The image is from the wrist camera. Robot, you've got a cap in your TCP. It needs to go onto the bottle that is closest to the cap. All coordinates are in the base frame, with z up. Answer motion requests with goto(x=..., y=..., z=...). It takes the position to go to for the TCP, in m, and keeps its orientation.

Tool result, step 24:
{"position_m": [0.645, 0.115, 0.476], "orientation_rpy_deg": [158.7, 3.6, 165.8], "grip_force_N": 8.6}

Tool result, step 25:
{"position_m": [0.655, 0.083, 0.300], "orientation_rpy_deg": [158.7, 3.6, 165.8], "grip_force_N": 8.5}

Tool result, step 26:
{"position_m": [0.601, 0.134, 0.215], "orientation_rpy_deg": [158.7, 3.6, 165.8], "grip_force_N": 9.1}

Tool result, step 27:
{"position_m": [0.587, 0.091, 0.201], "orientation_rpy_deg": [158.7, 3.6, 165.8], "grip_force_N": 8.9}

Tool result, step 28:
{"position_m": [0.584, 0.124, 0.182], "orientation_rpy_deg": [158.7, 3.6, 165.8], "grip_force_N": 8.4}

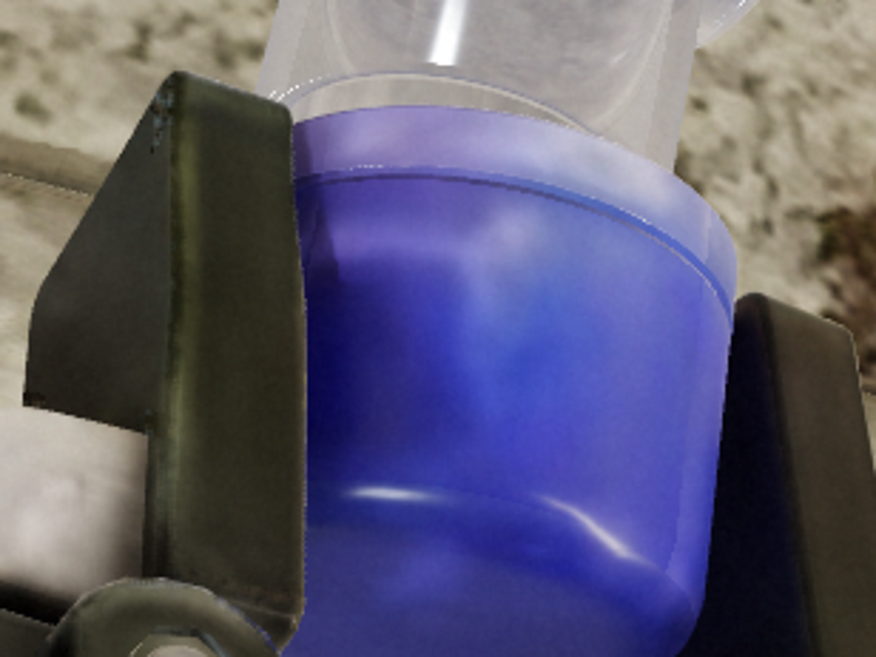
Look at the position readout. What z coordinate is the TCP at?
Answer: 0.182 m
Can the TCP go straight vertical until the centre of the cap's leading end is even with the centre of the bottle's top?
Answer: goto(x=0.584, y=0.124, z=0.178)
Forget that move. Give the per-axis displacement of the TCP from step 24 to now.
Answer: [-0.061, 0.009, -0.294]
